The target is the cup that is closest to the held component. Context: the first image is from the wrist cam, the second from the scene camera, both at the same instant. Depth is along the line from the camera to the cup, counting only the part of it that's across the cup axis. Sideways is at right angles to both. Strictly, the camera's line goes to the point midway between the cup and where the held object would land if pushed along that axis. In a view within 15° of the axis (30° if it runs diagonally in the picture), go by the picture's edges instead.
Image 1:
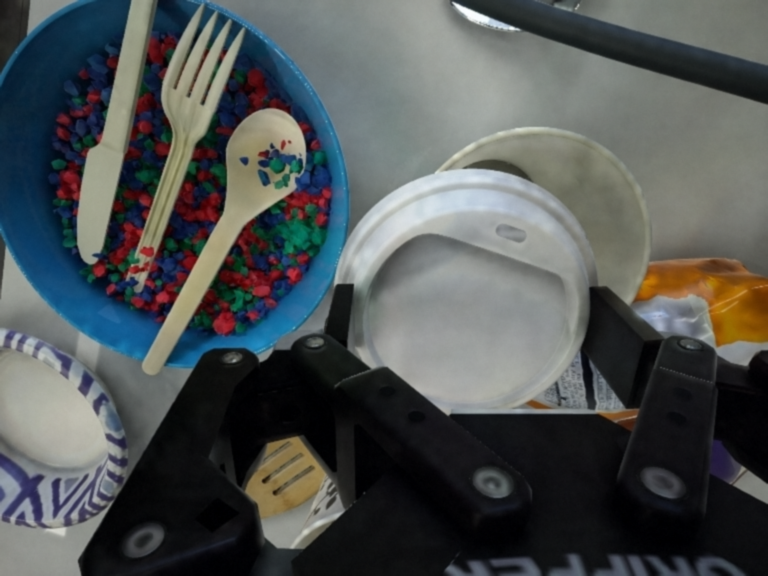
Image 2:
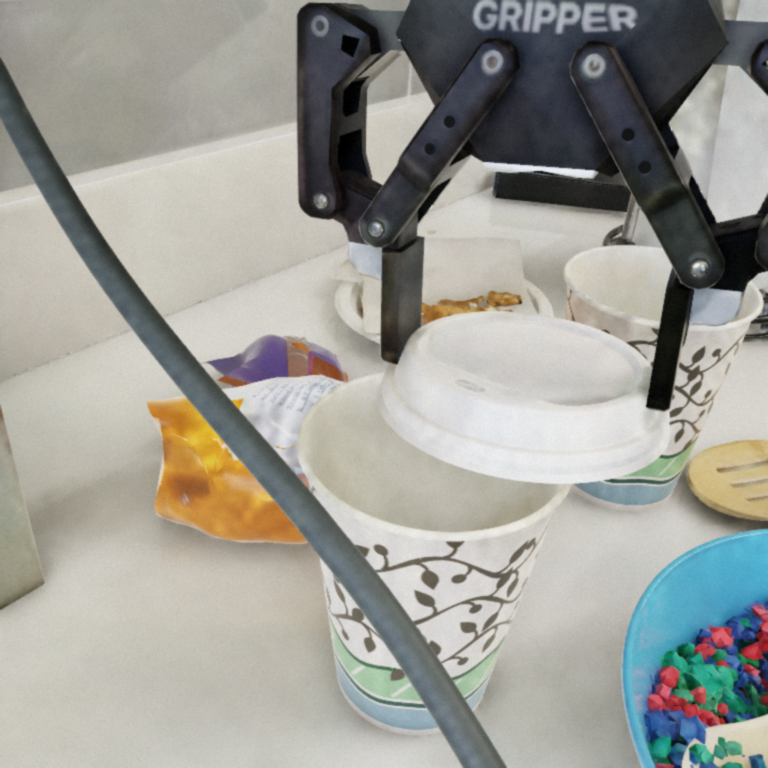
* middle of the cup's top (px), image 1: (525, 254)
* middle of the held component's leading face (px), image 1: (463, 300)
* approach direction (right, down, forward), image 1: [0.07, -0.30, 0.95]
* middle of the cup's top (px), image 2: (435, 440)
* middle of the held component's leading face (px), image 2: (520, 404)
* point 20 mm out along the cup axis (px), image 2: (441, 387)
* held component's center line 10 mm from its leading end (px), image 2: (525, 375)
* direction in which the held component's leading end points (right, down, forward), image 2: [-0.06, 0.90, 0.44]
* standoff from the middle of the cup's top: 12.0 mm
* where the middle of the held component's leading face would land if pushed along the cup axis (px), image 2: (515, 434)
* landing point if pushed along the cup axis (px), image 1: (460, 290)
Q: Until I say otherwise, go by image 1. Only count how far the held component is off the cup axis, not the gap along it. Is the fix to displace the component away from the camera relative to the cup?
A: No
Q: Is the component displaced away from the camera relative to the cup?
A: Yes
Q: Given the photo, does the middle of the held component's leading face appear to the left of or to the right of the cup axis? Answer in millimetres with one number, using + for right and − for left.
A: -26.8
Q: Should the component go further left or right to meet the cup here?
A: right
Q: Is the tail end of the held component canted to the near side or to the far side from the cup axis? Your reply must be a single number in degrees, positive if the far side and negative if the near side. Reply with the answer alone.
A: +6
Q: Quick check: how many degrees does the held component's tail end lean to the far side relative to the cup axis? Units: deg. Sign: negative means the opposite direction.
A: +6
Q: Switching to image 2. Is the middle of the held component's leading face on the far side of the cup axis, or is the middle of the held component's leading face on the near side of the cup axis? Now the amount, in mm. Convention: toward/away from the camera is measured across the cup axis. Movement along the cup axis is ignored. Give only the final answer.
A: 9.5 mm to the far side
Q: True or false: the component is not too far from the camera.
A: False
